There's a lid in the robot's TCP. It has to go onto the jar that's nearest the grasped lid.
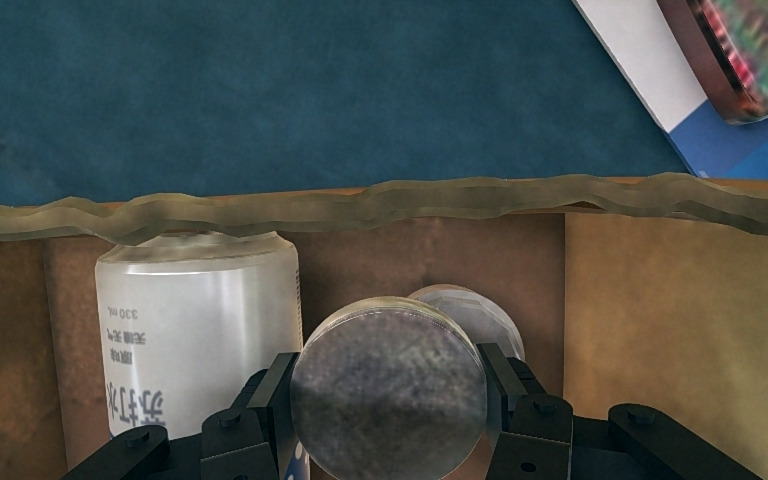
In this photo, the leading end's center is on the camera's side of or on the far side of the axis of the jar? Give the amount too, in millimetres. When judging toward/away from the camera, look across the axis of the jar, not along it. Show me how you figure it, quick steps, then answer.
Leading end at (388, 384), jar at (453, 370)
Gap along the axis ≈ 21.6 mm
Pushed straight on, it lands at (389, 360)
Its miss has a component of 19.4 px towards the camera
Scale that way ≈ 2.78 px/mm
Offset = 19.4 / 2.78 = 7.0 mm
So: camera's side, 7.0 mm
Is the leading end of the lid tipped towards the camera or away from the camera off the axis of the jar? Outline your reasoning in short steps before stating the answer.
If it were straight, the lid would be seen about 23° from end-on
It's seen about 26° from end-on
Its tail end leans 26 - 23 = 3° away from the camera, so its leading end points towards the camera
So: towards
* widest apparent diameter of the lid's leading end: 185 px
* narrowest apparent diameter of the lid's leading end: 173 px
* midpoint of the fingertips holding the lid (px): (388, 380)
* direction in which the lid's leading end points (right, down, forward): [0.01, -0.16, 0.99]
